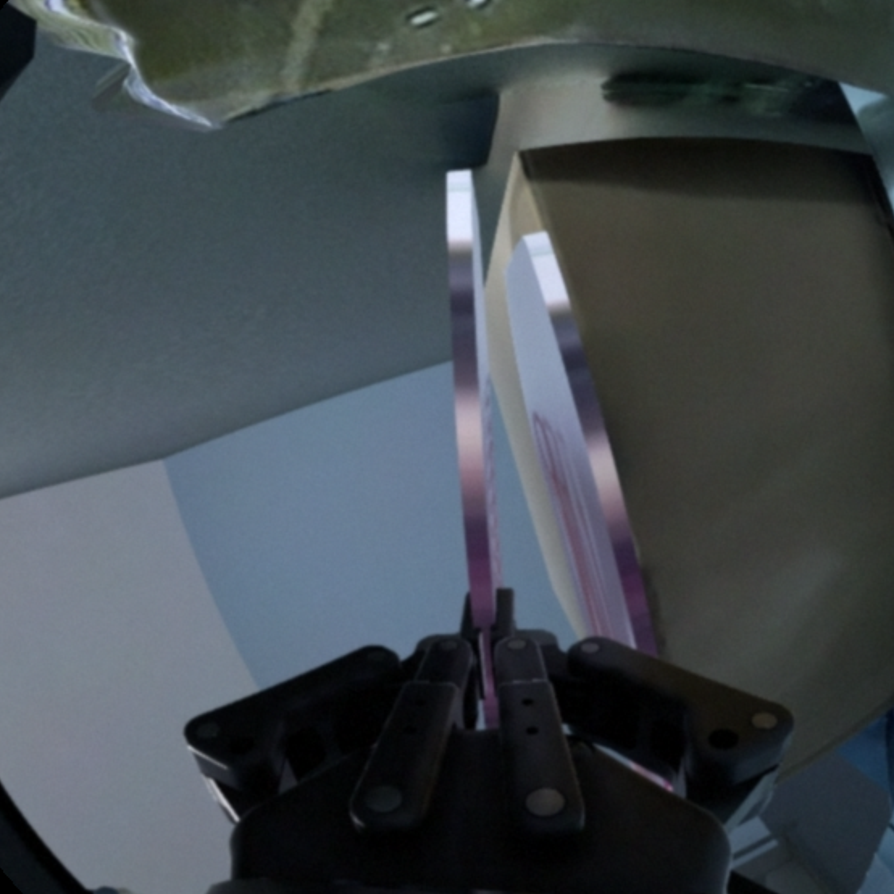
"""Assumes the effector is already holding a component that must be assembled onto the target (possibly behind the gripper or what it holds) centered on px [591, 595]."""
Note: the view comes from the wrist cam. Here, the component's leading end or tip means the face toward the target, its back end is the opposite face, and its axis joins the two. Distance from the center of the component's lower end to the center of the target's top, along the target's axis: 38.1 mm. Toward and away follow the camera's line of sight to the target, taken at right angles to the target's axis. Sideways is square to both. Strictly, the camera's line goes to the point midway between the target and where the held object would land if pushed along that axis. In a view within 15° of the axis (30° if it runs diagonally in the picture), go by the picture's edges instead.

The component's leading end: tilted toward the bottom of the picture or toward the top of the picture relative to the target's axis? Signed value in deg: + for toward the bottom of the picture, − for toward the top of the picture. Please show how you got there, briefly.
Leading end at (499, 585)
10 mm back along its center line: (475, 586)
If it were straight, that would be at (476, 591)
The difference has a component of 5.7 px toward the top of the picture
At about 2.37 px/mm, that's 5.7 / 2.37 = 2.4 mm
Its back end leans asin(2.4 / 10) = 14° that way, so its leading end points toward the bottom of the picture
Answer: 14
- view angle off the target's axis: 82°
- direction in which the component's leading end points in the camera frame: [1.00, -0.06, 0.03]
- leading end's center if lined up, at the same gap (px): (512, 621)
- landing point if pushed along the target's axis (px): (585, 557)
